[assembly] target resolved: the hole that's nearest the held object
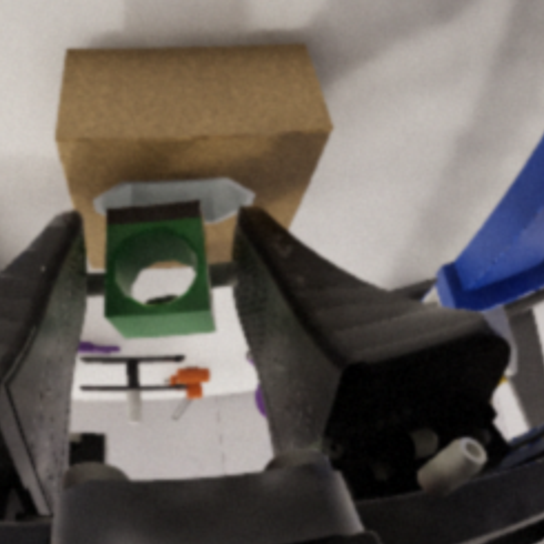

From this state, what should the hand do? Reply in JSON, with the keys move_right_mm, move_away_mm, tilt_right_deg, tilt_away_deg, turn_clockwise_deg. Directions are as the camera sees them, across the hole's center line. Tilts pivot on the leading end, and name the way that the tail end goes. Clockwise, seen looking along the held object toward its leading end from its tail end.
{"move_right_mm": 4.0, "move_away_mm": 2.5, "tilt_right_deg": 0, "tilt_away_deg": 1, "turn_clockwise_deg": 0}
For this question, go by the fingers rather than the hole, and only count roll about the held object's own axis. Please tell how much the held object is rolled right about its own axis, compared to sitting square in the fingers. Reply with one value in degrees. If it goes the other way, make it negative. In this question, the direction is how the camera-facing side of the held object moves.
-9
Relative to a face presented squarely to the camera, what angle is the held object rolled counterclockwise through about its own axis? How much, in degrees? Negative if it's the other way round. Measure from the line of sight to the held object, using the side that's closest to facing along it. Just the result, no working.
8
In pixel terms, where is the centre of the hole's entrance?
[174, 204]
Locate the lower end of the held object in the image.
[159, 222]
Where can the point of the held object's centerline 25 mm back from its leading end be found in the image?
[163, 316]
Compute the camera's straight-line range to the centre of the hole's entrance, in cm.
13.6 cm
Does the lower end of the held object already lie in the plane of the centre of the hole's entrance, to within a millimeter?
no
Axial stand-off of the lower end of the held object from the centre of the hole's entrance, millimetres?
6 mm
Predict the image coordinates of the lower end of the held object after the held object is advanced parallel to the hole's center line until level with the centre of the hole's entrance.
[158, 200]
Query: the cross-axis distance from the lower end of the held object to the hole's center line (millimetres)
5 mm
